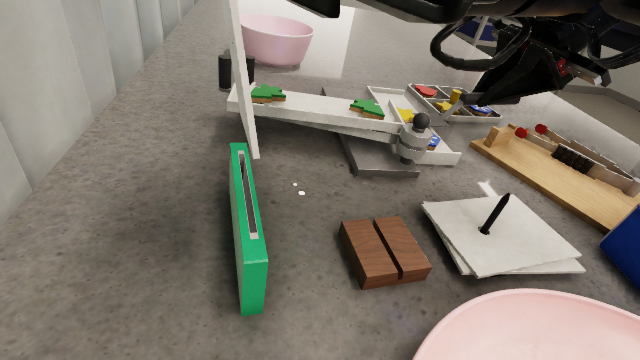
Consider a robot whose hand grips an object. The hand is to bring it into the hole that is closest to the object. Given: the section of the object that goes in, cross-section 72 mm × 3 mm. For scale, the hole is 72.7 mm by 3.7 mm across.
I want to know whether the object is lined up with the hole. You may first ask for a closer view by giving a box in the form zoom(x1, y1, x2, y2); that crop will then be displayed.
zoom(100, 0, 450, 350)
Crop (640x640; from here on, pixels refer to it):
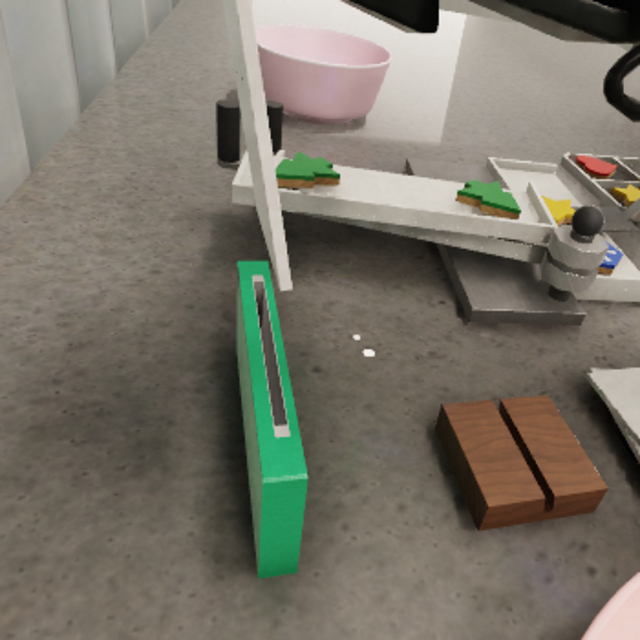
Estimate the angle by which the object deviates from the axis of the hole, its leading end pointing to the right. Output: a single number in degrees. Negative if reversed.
10.6
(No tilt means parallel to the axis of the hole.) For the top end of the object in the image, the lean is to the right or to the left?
left
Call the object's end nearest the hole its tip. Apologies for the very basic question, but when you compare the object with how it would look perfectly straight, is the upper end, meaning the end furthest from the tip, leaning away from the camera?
Yes
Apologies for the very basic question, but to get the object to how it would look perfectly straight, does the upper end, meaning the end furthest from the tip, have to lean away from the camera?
No
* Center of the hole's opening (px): x=268, y=343
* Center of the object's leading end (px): x=271, y=243
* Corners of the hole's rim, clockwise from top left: x=253, y=281, x=263, y=281, x=287, y=425, x=274, y=426
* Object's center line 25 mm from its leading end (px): x=258, y=155
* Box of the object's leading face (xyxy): [257, 210, 292, 291]
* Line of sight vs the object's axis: 71.4 degrees
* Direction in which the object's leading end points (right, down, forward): [0.04, 0.88, 0.47]
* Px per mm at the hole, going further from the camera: 1.9
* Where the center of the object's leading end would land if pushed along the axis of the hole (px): x=267, y=343
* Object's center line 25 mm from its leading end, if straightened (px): x=275, y=161
